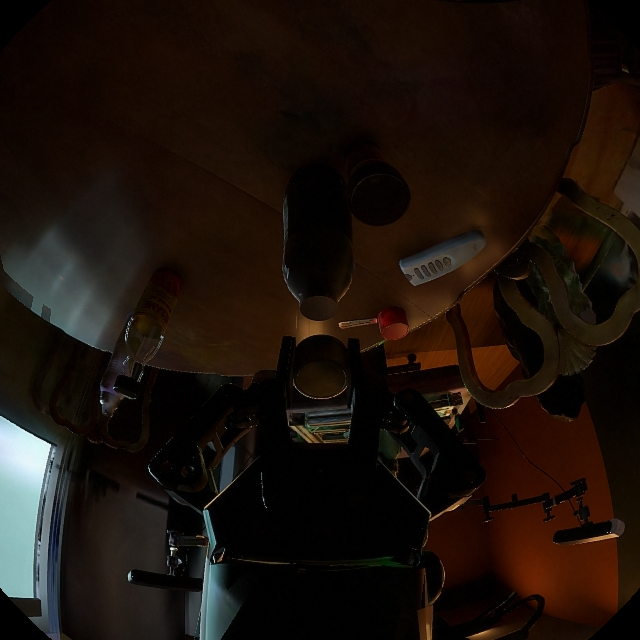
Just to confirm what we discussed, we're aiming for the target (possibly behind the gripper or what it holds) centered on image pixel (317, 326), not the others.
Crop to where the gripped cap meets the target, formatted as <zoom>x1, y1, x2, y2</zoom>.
<zoom>260, 300, 380, 420</zoom>
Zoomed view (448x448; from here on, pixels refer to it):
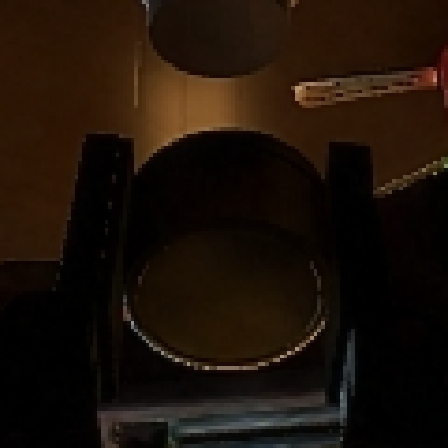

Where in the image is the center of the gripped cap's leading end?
(227,212)

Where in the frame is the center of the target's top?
(214,98)

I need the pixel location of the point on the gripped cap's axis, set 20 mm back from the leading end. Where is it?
(228,299)

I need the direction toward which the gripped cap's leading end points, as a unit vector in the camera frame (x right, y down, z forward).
[-0.01, -0.54, 0.84]

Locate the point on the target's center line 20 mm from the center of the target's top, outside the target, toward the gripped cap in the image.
(214,200)

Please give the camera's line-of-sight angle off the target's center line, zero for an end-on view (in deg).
52 degrees

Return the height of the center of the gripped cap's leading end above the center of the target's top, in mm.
18 mm

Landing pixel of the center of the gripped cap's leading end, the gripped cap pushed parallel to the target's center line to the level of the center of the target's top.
(226,125)

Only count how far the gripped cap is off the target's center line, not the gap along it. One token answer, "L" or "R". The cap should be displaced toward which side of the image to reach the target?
L

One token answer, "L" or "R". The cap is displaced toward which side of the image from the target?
R

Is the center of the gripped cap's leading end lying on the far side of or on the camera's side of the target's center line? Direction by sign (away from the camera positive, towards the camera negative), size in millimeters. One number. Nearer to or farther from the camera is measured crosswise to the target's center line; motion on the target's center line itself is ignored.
8

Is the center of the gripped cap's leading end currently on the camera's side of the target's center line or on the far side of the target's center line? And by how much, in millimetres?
Far side, 8 mm

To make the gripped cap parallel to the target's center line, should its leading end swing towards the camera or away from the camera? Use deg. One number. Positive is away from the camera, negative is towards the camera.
-18
